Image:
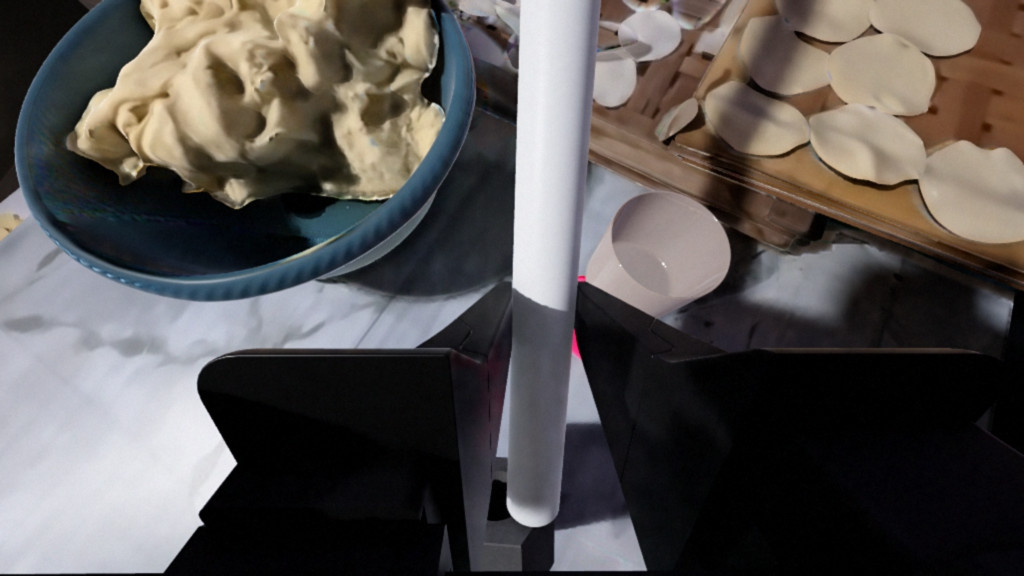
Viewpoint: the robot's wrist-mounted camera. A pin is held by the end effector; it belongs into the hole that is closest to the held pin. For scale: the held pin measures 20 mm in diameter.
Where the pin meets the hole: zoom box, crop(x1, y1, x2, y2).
crop(370, 286, 660, 576)
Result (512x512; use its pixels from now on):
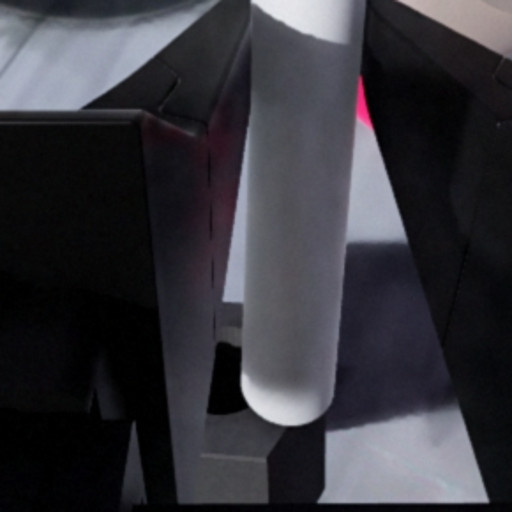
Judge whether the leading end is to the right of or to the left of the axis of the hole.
right
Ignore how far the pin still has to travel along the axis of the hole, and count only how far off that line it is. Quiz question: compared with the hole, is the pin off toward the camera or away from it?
Toward it
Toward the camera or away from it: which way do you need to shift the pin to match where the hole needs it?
Away
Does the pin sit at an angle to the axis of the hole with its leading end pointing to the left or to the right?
left
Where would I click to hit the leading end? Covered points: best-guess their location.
(287,382)
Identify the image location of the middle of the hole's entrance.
(223,367)
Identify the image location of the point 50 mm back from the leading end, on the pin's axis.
(298,178)
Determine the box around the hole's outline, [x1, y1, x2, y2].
[172, 326, 274, 415]
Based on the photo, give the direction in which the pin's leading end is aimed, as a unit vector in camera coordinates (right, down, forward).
[-0.03, 0.96, 0.27]
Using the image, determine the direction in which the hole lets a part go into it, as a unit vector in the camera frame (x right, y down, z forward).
[0.03, 0.96, 0.26]
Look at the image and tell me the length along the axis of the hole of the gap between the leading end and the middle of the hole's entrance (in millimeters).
2 mm
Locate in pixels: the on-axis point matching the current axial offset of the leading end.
(223,361)
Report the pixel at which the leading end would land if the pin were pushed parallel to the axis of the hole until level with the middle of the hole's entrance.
(287,388)
